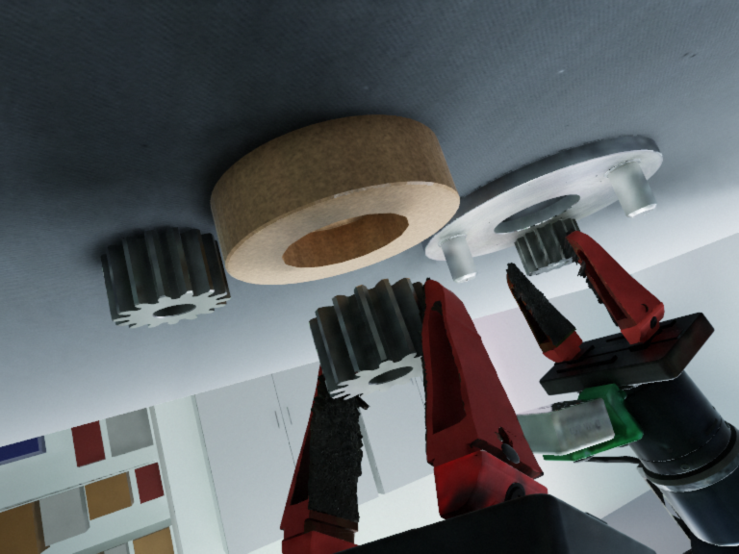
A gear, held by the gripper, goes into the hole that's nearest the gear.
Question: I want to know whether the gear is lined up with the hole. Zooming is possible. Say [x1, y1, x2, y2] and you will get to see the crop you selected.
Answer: [180, 130, 480, 430]
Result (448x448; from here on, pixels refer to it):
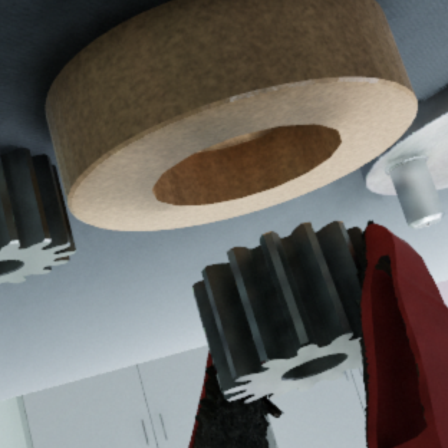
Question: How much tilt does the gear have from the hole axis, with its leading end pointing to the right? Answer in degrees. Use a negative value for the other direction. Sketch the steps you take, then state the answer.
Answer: Leading end at (279, 265)
20 mm back along its center line: (307, 345)
If it were straight, that would be at (305, 348)
The difference has a component of 2.7 px to the right
At about 4.43 px/mm, that's 2.7 / 4.43 = 0.6 mm
Its back end leans asin(0.6 / 20) = 2° that way, so its leading end points to the left
Final answer: -2
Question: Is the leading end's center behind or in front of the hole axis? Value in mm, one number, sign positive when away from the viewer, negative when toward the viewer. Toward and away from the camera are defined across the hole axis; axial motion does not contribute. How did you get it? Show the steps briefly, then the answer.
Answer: Leading end at (279, 265), hole at (248, 168)
Gap along the axis ≈ 25.0 mm
Pushed straight in, it lands at (249, 168)
Its miss has a component of 0.3 px away from the viewer
Scale that way ≈ 1.25 px/mm
Offset = 0.3 / 1.25 = 0.2 mm
Final answer: +0.2
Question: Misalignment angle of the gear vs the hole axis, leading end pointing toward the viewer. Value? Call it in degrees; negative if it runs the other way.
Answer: -12
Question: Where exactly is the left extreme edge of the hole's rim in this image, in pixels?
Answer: (154, 197)
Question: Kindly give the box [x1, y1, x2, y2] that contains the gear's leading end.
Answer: [191, 219, 363, 304]
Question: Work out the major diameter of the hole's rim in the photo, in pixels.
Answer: 196 px
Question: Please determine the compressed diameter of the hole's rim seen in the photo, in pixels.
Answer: 60 px
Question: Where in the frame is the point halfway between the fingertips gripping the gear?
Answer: (292, 286)
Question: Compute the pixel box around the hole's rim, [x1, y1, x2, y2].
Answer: [152, 124, 341, 205]
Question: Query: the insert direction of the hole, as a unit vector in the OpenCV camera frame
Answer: [-0.29, -0.93, 0.22]
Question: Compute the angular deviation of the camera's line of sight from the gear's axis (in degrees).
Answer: 69°
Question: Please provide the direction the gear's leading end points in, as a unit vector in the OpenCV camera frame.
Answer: [-0.31, -0.86, 0.41]
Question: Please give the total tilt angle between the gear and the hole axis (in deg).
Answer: 12°
